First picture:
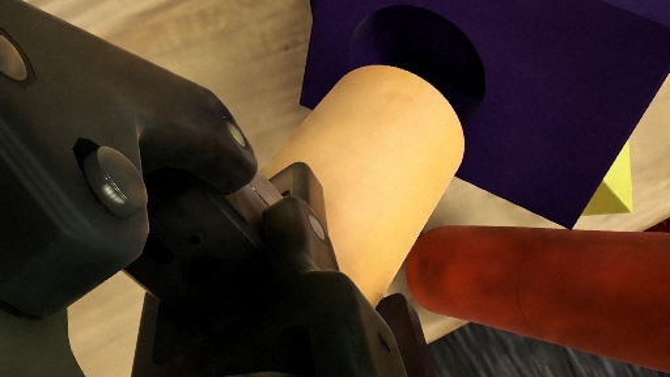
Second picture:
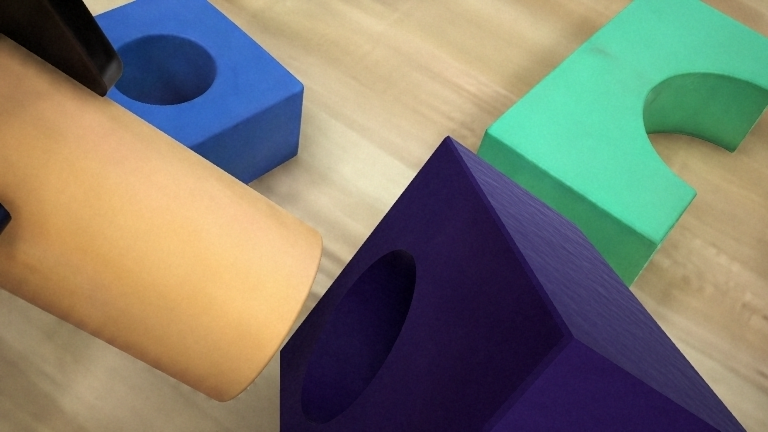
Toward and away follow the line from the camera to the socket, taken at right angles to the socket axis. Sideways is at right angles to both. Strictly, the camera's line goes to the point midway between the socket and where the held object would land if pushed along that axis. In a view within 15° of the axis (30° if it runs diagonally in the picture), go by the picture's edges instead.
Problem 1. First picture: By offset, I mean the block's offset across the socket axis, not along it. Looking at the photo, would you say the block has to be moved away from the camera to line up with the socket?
No
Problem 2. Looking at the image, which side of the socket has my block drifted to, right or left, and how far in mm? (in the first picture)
Right, 4 mm
